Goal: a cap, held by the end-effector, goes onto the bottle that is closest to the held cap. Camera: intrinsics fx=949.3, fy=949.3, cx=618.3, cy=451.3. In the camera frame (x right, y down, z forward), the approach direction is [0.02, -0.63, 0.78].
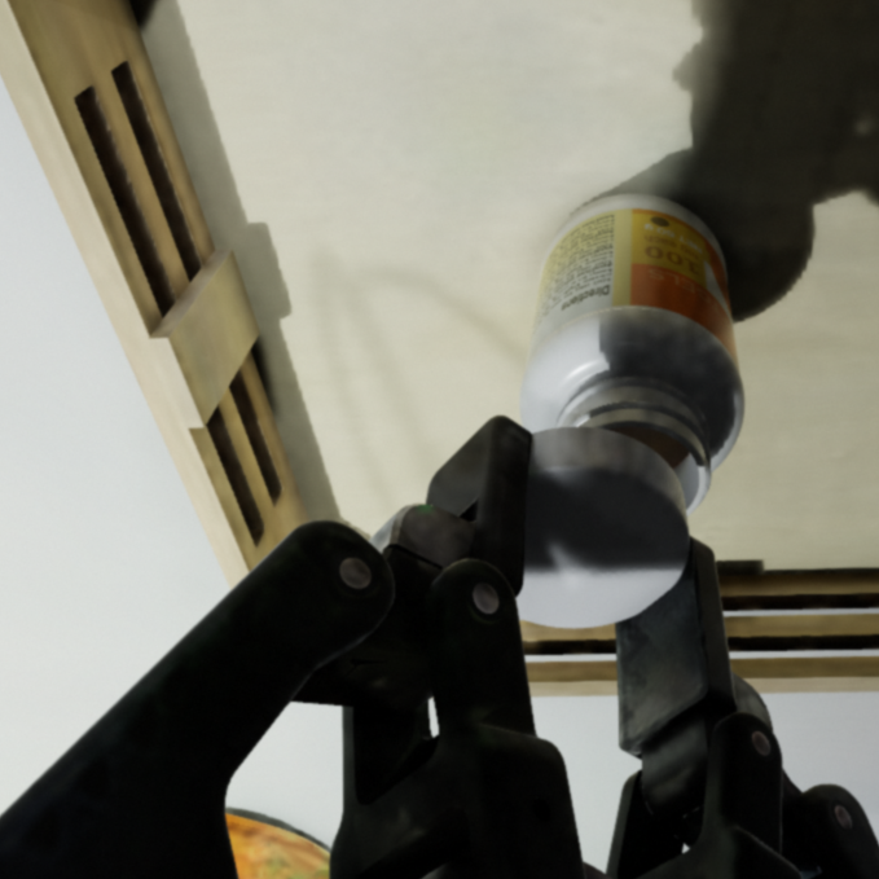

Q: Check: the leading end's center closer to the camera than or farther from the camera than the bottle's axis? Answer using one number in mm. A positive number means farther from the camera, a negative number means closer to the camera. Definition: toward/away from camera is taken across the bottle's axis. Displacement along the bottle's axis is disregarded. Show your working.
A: Leading end at (575, 512), bottle at (630, 482)
Gap along the axis ≈ 35.4 mm
Pushed straight on, it lands at (584, 401)
Its miss has a component of 78.5 px closer to the camera
Scale that way ≈ 3.54 px/mm
Offset = 78.5 / 3.54 = 22.2 mm
Final answer: -22.2
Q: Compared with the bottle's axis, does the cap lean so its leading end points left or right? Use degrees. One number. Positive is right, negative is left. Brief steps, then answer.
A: Leading end at (575, 512)
10 mm back along its center line: (576, 550)
If it were straight, that would be at (572, 550)
The difference has a component of 3.6 px right
At about 5.63 px/mm, that's 3.6 / 5.63 = 0.6 mm
Its tail end leans asin(0.6 / 10) = 3° that way, so its leading end points left
Final answer: -3
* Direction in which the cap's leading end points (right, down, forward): [-0.05, -0.63, 0.78]
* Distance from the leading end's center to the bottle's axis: 24.8 mm
